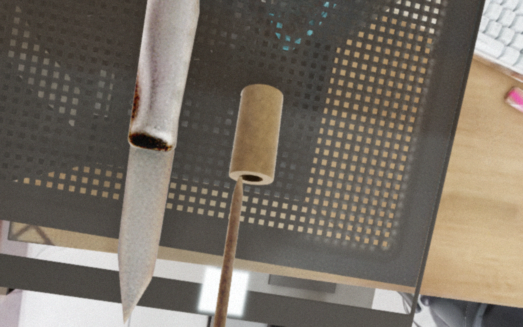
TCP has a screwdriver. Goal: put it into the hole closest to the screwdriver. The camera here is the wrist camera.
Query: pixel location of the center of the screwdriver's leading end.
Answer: [240, 177]
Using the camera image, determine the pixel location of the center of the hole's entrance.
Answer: [251, 178]
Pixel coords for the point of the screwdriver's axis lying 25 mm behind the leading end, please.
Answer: [231, 238]
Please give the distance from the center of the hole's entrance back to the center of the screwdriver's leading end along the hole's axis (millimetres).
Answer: 2.1
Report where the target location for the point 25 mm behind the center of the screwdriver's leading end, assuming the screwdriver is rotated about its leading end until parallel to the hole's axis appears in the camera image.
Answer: [231, 239]
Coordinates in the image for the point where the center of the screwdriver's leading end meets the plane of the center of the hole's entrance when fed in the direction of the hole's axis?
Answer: [241, 172]
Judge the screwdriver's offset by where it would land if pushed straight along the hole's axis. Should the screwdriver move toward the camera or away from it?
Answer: away
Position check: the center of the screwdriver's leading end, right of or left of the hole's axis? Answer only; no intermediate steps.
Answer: Left
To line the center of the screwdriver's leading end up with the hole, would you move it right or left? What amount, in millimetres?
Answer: 4.4 mm right
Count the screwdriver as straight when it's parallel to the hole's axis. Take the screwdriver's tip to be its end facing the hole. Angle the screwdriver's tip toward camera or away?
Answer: toward
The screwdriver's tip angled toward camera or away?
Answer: away
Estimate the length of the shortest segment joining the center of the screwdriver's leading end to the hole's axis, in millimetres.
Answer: 7.9
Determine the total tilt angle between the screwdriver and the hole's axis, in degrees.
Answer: 7.3
